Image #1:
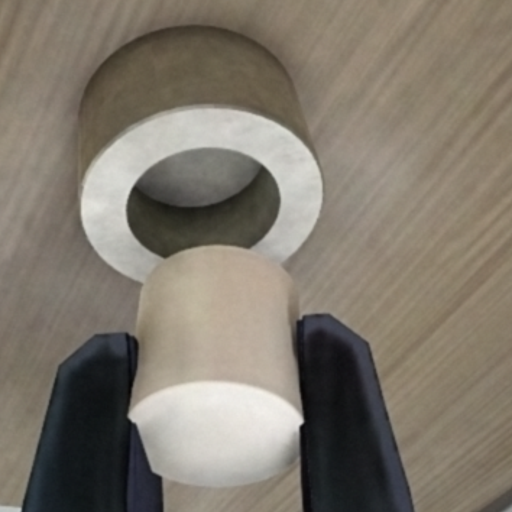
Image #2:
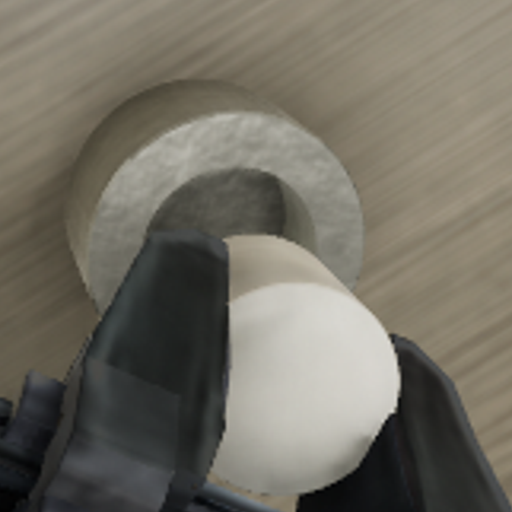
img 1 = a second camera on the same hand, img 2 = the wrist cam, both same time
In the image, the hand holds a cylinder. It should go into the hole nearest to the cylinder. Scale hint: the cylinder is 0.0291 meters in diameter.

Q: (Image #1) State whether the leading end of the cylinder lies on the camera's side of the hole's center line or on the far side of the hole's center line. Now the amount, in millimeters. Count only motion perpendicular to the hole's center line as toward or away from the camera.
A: far side, 4.8 mm
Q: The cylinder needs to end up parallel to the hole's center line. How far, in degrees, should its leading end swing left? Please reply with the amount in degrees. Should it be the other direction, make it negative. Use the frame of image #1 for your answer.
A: 8
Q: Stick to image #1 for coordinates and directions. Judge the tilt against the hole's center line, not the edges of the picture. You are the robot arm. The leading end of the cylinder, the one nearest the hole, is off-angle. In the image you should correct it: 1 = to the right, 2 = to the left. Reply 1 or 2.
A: 2
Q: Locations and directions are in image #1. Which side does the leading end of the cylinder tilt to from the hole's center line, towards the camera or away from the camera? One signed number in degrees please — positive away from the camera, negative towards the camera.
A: 3
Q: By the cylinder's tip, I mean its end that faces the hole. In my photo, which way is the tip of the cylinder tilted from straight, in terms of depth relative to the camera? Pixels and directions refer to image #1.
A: Away from the camera
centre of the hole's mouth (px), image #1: (204, 209)
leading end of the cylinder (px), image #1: (219, 302)
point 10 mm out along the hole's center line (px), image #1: (210, 245)
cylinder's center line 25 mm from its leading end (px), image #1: (216, 414)
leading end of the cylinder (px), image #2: (249, 327)
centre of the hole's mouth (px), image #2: (229, 255)
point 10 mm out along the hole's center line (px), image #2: (245, 276)
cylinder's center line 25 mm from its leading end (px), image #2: (282, 381)
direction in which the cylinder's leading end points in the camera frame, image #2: [-0.13, -0.30, 0.94]
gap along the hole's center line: 20.3 mm
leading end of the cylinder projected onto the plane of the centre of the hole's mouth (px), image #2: (217, 281)
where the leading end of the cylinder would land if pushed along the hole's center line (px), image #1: (207, 227)
